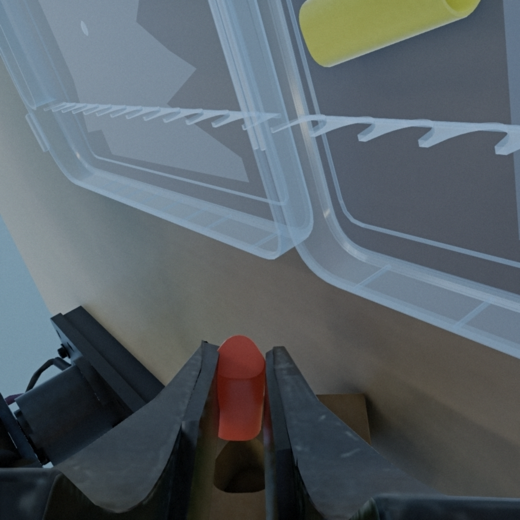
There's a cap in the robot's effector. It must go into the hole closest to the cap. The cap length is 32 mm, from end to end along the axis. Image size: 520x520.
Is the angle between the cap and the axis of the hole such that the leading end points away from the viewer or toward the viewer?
away
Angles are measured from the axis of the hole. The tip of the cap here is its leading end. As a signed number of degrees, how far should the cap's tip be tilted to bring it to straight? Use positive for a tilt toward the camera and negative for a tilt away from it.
+8°
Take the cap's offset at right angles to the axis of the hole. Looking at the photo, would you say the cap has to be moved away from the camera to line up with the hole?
No
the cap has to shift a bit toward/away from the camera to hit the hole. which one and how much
toward, 4 mm
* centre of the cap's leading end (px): [236, 420]
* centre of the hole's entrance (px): [243, 465]
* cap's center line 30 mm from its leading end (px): [238, 363]
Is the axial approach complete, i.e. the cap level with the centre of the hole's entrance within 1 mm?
no
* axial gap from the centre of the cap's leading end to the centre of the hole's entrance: 0.017 m
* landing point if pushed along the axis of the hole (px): [242, 453]
